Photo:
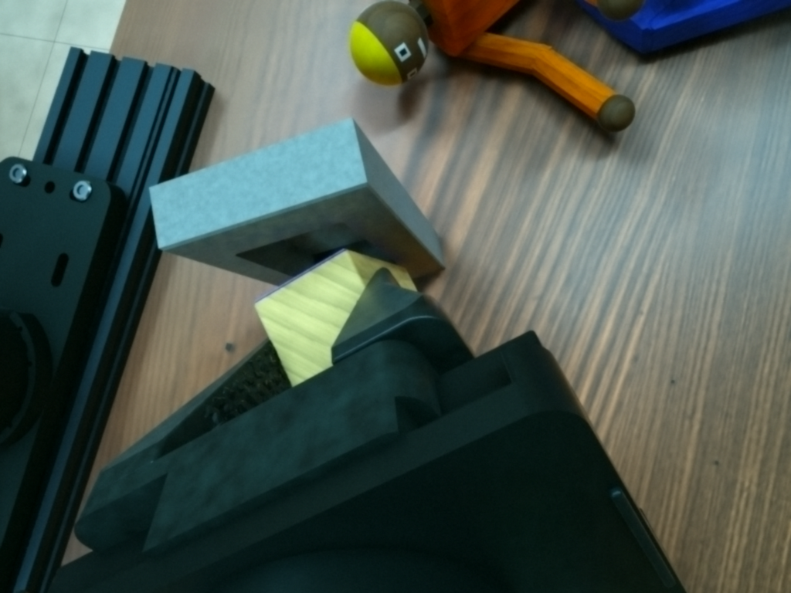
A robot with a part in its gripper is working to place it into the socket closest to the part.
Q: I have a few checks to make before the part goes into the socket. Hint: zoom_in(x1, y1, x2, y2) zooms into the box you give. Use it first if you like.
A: zoom_in(110, 100, 450, 440)
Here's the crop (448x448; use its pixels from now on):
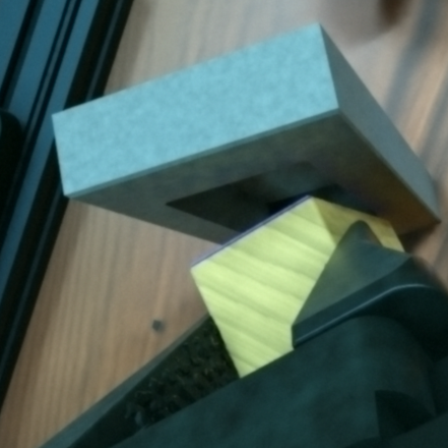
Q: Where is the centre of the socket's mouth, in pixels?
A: (288, 211)
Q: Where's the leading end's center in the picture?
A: (301, 238)
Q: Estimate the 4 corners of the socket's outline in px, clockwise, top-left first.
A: (162, 203), (305, 159), (380, 216), (276, 245)
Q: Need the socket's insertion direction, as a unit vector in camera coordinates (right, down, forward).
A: [-0.22, -0.96, 0.18]
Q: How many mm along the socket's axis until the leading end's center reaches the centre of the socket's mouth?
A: 7.5 mm
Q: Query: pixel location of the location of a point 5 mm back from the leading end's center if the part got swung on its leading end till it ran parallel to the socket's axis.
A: (306, 257)
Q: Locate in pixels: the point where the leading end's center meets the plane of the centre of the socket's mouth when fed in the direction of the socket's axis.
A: (295, 209)
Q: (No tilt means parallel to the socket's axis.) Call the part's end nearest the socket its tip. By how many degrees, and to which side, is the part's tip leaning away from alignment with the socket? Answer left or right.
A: 14 degrees, left
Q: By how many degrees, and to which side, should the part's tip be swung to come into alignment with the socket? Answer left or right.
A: 14 degrees, right
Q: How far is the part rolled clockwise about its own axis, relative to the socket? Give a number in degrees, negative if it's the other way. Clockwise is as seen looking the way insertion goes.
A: -3
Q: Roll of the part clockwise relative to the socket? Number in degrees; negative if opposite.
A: -3
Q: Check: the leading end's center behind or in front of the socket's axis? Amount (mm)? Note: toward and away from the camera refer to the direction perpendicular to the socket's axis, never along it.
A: behind, 0.2 mm
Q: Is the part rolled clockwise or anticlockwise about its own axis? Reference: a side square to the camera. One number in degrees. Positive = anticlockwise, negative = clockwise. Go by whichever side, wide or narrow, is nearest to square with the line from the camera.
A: 17
